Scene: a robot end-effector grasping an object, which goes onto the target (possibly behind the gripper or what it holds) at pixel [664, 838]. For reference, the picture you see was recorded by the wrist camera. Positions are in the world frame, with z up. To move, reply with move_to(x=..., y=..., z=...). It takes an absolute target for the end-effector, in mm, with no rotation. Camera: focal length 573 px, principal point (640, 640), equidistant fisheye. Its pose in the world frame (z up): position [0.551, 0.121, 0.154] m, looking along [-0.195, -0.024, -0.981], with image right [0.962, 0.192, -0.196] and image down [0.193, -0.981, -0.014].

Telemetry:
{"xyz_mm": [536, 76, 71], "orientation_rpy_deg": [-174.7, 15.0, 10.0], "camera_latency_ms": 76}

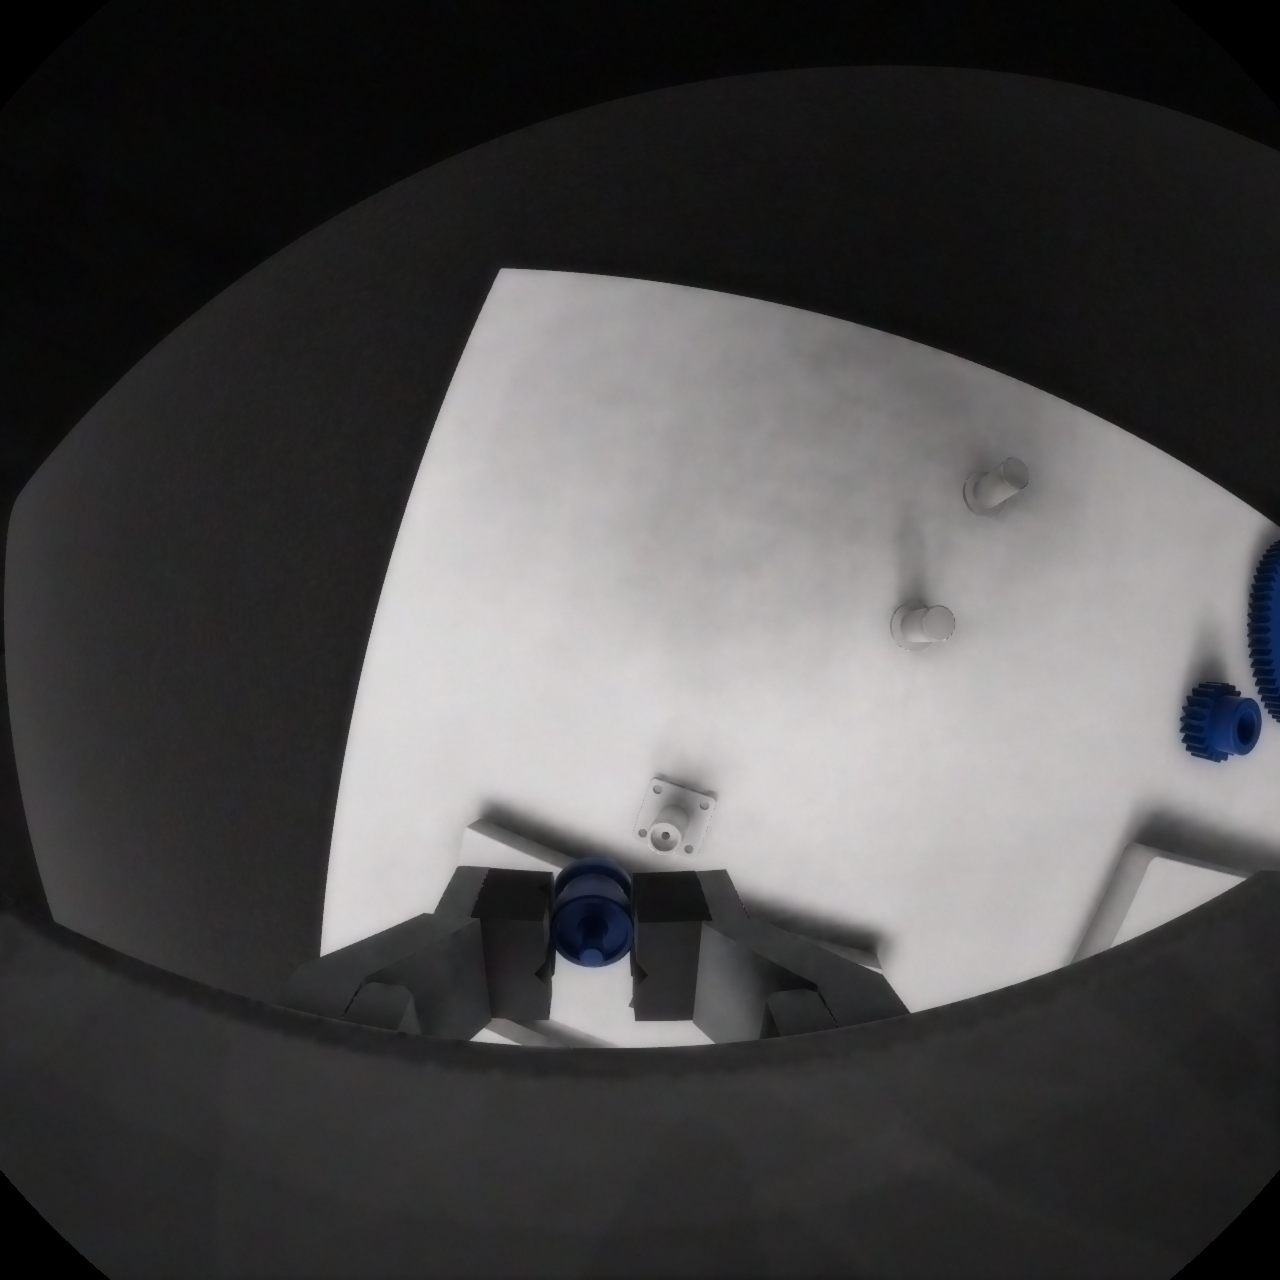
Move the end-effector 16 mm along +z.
move_to(x=536, y=76, z=87)
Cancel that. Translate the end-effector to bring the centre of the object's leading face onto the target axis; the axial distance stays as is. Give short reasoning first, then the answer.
Now at [536, 76, 71]
Move by [7, 1, 0]
x: 536 + 7 = 543
y: 76 + 1 = 77
z: 71 + 0 = 71
Answer: move_to(x=543, y=77, z=71)
